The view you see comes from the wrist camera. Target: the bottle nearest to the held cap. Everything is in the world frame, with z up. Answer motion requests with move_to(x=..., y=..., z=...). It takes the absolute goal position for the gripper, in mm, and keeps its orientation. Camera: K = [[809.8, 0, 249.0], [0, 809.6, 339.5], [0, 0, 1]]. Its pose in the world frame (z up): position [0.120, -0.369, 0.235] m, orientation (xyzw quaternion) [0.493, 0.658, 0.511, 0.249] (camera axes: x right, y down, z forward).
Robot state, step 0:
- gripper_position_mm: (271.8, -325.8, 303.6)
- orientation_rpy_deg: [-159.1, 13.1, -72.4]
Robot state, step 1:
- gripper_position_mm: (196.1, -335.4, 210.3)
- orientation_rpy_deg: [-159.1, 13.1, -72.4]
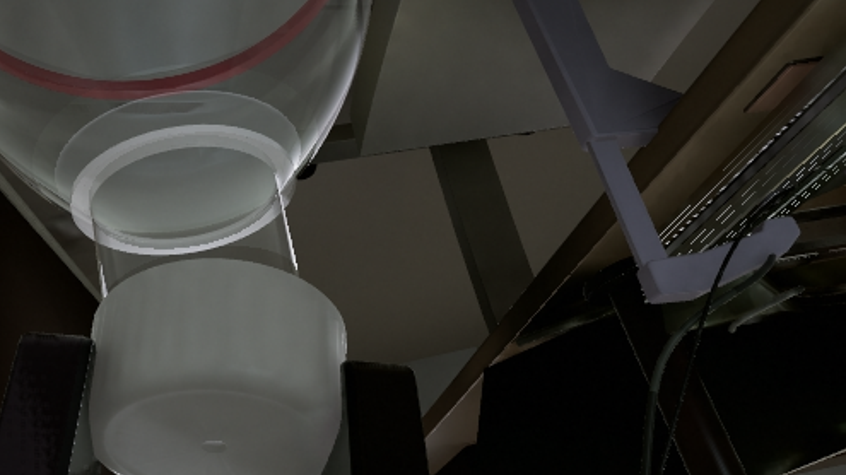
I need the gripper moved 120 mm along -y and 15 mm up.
move_to(x=196.1, y=-455.4, z=225.3)
